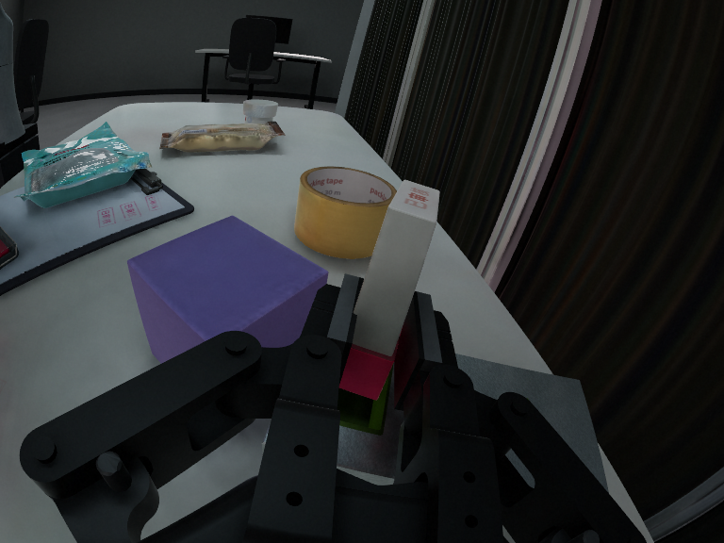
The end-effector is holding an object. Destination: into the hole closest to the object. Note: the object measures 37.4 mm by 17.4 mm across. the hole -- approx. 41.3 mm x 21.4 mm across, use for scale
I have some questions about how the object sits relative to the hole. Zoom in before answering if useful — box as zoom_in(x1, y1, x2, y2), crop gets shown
zoom_in(170, 40, 580, 450)
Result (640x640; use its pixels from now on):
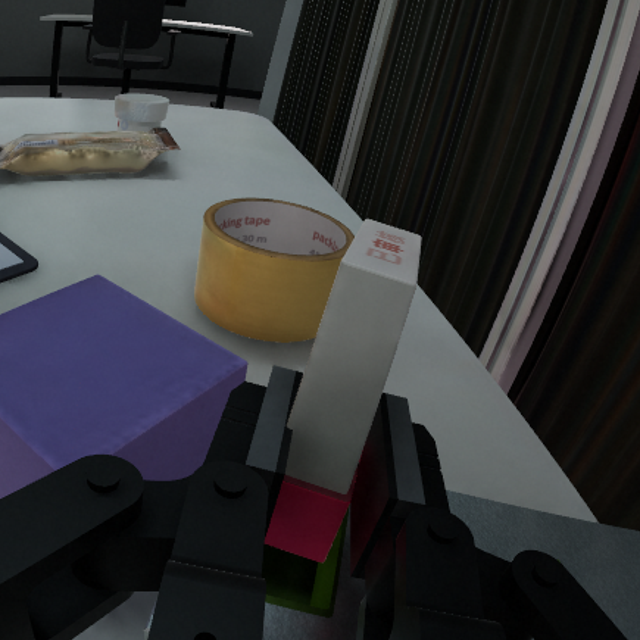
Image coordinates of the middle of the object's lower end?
(304, 495)
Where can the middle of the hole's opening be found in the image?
(300, 533)
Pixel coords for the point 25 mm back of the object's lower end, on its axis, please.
(332, 413)
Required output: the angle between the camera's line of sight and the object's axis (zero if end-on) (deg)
47
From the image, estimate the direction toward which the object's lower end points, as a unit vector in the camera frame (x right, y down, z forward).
[-0.23, 0.83, 0.50]
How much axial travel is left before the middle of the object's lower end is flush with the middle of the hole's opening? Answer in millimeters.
15.0 mm
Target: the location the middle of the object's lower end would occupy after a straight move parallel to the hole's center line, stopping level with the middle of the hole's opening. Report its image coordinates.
(292, 531)
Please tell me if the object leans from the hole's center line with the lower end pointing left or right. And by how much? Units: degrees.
1° left
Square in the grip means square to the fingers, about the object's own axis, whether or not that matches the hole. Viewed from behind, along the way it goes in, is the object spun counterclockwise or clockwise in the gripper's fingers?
clockwise
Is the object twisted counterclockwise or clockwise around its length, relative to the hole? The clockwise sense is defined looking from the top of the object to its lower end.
Clockwise
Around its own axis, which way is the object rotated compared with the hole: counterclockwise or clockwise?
Clockwise
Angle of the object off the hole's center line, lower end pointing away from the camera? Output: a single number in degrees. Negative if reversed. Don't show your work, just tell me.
-5
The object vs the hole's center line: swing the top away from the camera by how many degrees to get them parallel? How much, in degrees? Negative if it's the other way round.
-5
